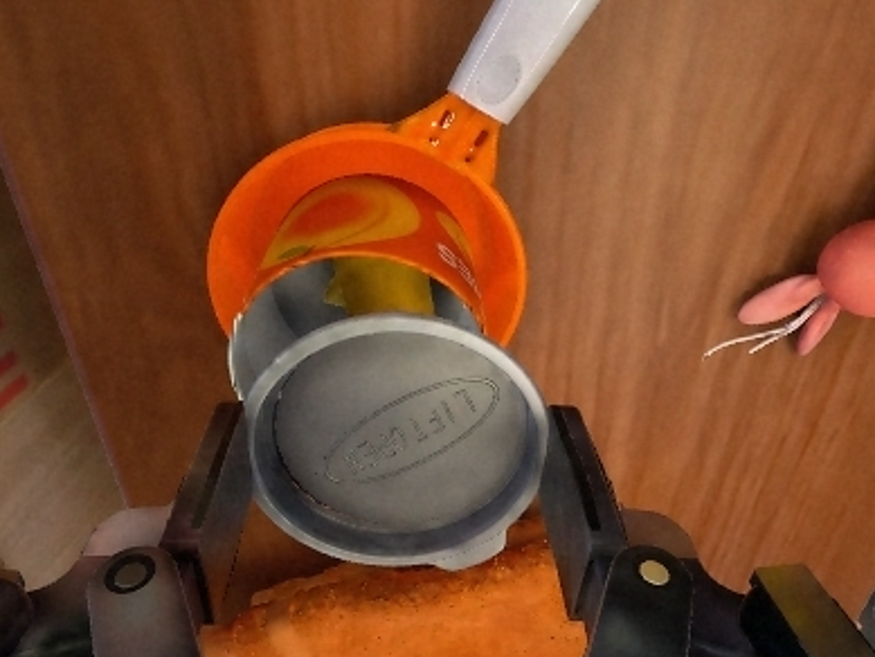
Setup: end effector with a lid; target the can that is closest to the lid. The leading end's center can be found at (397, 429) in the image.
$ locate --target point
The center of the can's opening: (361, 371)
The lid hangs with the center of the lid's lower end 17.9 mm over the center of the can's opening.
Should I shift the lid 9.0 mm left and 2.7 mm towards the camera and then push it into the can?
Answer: No. Tilt the lid's tail end 4° away from the camera, pivoting on its leading end. Then make that move, and slide it straight in.
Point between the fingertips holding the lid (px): (398, 425)
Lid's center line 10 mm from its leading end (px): (396, 458)
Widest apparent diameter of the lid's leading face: 271 px
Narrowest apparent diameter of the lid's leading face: 218 px
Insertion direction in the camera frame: [-0.03, -0.53, 0.85]
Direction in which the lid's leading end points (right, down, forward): [-0.04, -0.47, 0.88]
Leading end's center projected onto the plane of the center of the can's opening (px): (397, 382)
